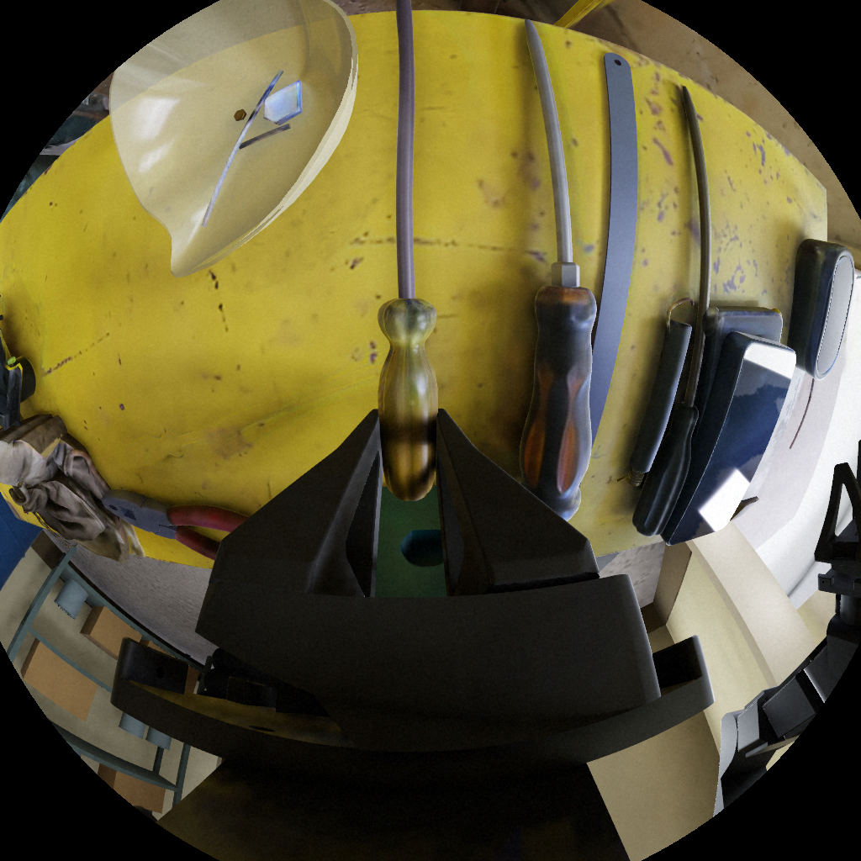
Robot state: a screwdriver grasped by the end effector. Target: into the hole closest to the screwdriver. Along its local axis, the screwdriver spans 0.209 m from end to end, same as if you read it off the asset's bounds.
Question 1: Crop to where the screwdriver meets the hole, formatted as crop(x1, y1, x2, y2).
crop(220, 400, 580, 760)
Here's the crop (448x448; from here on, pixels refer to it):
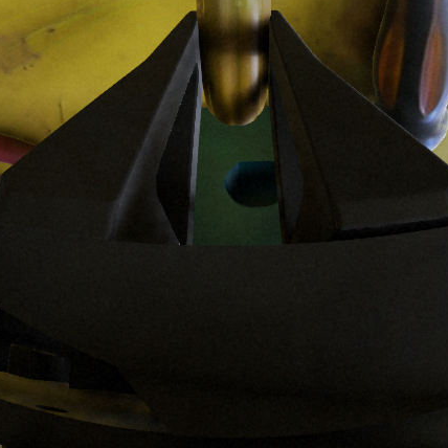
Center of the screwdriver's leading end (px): [236, 115]
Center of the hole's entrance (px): [256, 181]
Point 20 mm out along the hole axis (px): [255, 141]
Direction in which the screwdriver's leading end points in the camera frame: [0.01, 0.90, 0.44]
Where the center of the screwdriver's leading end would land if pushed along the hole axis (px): [240, 176]

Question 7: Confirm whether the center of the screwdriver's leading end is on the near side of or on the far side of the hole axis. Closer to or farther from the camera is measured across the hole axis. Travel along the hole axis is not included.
Far side

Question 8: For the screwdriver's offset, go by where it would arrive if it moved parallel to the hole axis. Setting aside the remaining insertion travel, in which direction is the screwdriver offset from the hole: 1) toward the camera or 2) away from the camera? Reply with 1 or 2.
2

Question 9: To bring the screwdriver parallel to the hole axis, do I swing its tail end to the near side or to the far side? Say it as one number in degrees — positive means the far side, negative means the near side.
-4

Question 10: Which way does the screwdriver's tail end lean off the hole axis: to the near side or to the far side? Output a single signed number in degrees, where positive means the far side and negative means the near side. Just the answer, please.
4
